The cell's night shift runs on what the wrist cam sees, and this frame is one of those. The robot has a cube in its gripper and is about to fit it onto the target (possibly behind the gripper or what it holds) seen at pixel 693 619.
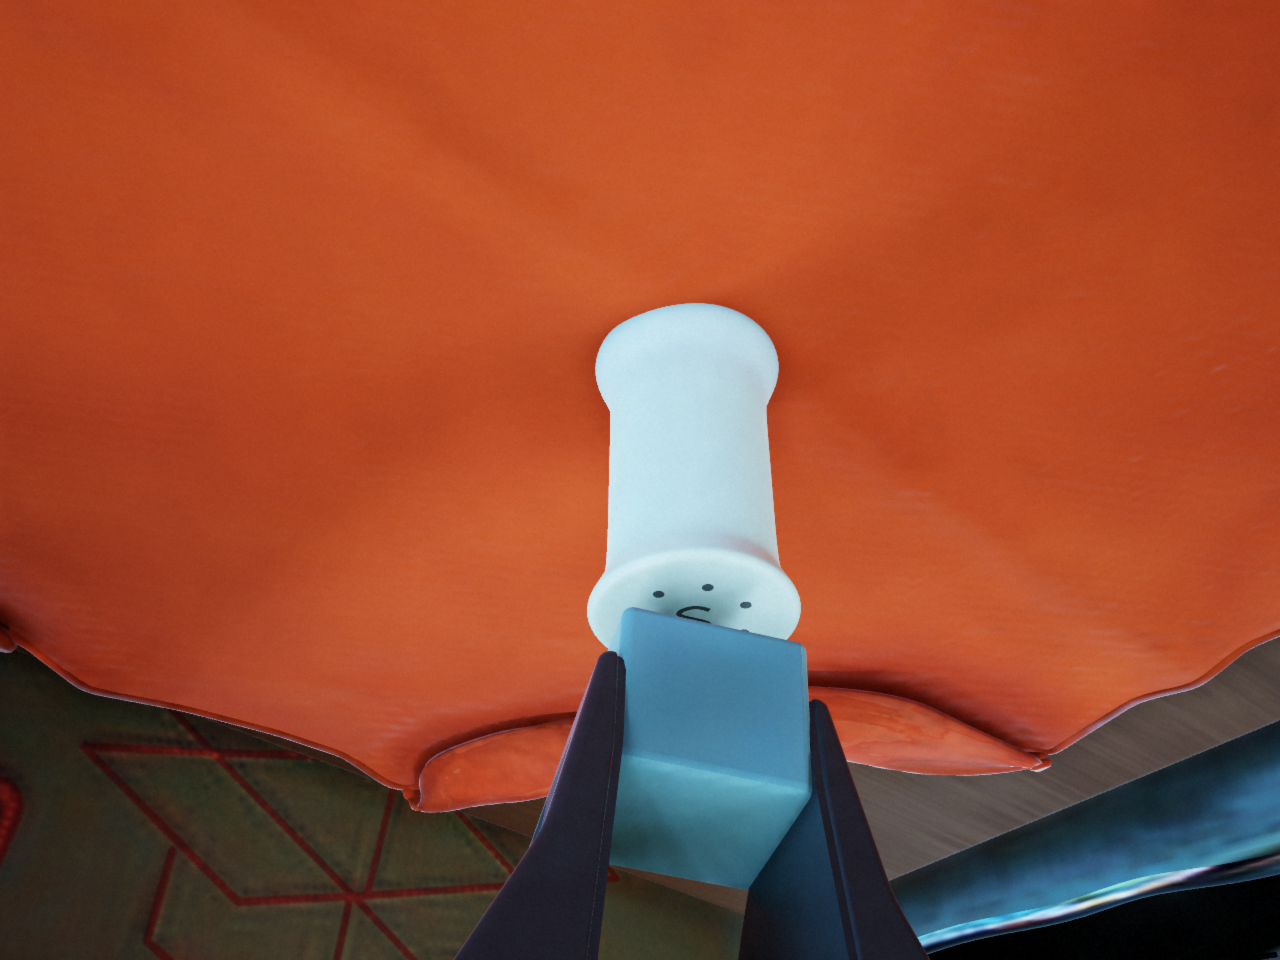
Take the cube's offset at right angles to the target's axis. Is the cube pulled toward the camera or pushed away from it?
pulled

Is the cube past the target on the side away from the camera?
No

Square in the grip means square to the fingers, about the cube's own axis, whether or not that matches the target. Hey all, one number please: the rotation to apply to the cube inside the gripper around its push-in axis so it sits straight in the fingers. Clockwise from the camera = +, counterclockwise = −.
2°

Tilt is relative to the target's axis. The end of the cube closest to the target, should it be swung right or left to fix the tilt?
It should be swung left.

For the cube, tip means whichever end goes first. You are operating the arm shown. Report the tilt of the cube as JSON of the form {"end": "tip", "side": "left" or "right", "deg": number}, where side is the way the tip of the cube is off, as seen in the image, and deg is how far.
{"end": "tip", "side": "right", "deg": 2}

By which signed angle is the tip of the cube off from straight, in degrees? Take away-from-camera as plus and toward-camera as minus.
+7°
